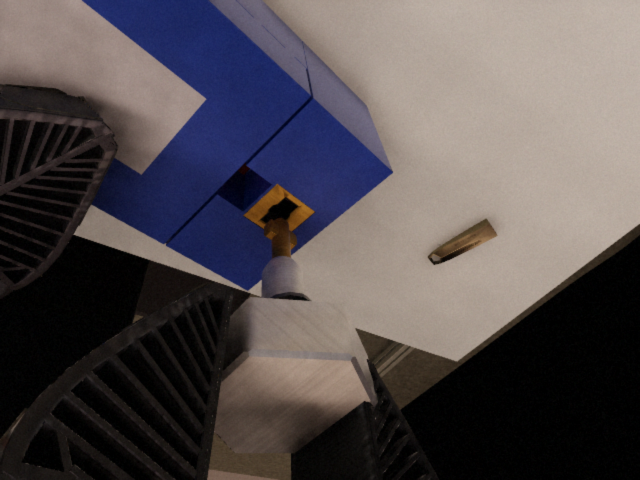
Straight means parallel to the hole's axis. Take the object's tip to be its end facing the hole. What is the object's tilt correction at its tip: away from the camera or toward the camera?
The tip needs 5.2° toward the camera.
